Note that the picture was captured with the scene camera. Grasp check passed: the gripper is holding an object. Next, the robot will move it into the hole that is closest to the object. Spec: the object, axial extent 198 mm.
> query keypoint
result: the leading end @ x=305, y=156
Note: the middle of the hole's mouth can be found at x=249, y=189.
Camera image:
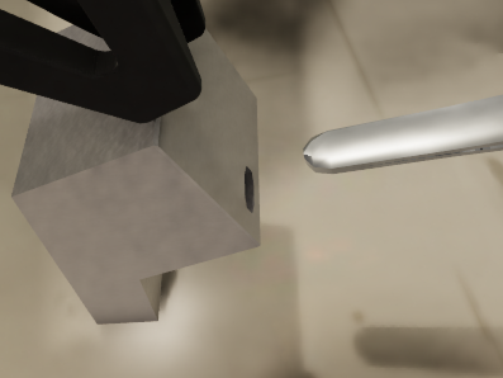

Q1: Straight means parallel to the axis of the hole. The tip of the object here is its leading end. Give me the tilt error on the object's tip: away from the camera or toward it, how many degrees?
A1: Toward the camera, 9°

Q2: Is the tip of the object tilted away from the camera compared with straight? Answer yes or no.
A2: no

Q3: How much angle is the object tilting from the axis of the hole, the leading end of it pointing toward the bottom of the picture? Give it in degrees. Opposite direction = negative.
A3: -8

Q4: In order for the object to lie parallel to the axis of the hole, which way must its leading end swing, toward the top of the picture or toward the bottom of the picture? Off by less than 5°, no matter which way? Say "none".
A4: Down
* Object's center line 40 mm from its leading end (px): x=480, y=126
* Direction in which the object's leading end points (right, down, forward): [-0.98, 0.16, 0.15]
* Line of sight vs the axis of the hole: 68°
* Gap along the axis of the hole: 16.0 mm
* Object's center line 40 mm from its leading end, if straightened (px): x=477, y=100
